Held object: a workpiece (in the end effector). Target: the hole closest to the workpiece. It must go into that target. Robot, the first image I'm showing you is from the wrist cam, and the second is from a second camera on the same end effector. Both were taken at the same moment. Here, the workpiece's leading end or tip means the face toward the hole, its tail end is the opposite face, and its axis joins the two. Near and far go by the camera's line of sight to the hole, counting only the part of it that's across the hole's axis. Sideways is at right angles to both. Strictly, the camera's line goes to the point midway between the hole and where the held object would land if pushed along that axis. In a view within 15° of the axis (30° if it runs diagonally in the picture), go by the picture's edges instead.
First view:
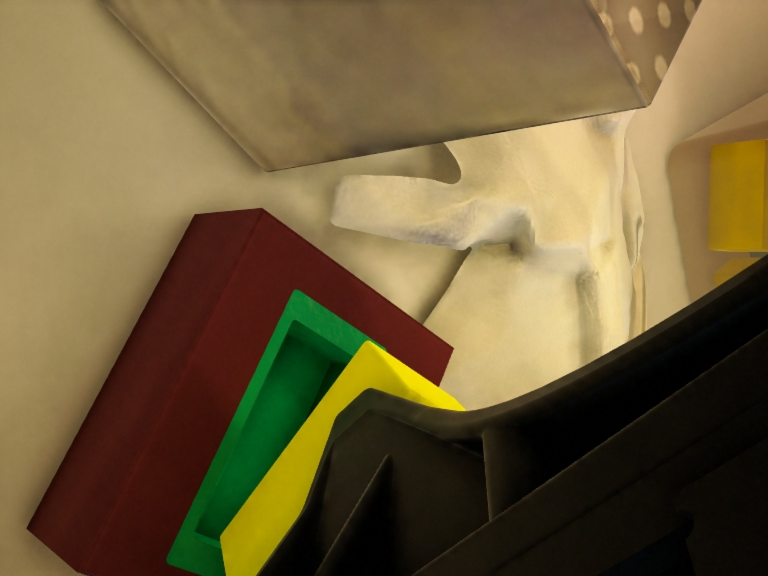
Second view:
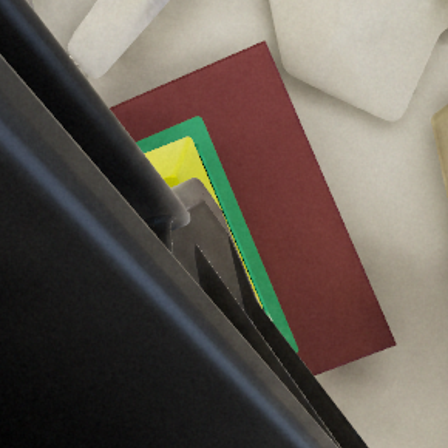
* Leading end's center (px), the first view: [339, 465]
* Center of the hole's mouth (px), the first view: [288, 444]
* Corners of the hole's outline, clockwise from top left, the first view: [293, 318], [370, 367], [283, 571], [190, 537]
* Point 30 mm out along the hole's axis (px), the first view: [359, 467]
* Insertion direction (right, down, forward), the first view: [-0.66, -0.03, 0.75]
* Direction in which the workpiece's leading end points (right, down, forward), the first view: [-0.29, -0.26, 0.92]
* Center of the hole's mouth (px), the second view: [188, 256]
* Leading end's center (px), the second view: [181, 259]
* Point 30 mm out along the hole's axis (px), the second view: [182, 252]
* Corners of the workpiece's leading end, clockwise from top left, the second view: [82, 177], [190, 134], [276, 337], [173, 365]
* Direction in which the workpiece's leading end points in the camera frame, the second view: [0.18, -0.41, 0.90]
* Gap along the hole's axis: 24.4 mm
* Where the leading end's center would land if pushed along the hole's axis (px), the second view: [186, 261]
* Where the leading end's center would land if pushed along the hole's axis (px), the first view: [283, 447]
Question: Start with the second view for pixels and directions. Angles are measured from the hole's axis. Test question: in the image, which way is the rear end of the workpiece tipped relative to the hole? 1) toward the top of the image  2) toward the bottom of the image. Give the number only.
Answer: 2
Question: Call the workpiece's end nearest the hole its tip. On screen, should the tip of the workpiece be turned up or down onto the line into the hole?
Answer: down
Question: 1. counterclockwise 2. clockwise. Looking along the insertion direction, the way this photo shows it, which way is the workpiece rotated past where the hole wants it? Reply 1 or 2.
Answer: 2
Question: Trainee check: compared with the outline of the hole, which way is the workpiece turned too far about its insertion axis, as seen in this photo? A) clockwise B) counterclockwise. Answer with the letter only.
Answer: A
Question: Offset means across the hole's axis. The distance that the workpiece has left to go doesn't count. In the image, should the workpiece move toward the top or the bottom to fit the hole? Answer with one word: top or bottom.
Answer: top
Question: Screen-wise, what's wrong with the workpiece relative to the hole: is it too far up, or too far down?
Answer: It's too far down on the screen.
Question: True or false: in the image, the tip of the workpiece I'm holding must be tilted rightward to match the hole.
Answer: False
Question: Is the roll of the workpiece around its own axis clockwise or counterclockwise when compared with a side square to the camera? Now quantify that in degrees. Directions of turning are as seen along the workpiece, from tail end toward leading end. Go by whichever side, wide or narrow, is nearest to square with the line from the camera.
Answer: Counterclockwise, 36 degrees
